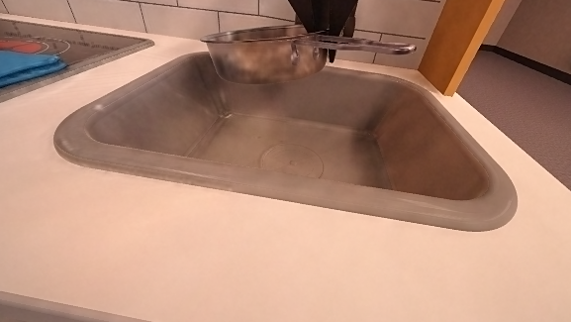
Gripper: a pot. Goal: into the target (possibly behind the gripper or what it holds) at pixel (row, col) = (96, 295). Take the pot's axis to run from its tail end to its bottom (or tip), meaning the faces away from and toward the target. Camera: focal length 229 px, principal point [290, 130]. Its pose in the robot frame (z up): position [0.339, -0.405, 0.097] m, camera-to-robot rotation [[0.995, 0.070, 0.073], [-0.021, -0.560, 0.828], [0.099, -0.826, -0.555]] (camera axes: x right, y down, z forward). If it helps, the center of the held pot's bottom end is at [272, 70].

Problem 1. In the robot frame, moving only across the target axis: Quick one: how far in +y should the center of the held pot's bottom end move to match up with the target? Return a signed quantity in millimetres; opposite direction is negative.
-26.3
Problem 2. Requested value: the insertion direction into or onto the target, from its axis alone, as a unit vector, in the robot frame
[0.00, 0.00, -1.00]
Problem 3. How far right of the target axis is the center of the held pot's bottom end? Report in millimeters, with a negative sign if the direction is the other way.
-19.4
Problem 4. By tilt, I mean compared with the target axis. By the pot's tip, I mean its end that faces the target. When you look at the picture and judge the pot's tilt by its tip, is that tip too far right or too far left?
The tip is too far right.
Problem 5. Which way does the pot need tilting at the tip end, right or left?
Left
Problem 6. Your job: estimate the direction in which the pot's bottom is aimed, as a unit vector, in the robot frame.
[0.17, -0.10, -0.98]
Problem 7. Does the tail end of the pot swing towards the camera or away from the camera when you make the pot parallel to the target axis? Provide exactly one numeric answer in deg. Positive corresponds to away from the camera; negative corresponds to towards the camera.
-5
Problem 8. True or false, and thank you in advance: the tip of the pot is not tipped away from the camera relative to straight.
True
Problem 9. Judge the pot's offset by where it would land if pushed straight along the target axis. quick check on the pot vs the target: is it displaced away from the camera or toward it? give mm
away from the camera, 25.8 mm
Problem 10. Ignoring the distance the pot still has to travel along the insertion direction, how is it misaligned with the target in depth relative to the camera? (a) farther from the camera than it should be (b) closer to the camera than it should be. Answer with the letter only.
a
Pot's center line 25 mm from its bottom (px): [268, 37]
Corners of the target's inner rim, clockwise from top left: [47, 134], [200, 49], [411, 79], [529, 213]
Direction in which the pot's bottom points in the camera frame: [0.08, 0.88, 0.47]
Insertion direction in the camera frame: [-0.10, 0.83, 0.56]
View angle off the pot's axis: 77 deg
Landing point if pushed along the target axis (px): [271, 81]
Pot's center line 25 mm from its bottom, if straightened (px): [274, 38]
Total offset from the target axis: 32.3 mm
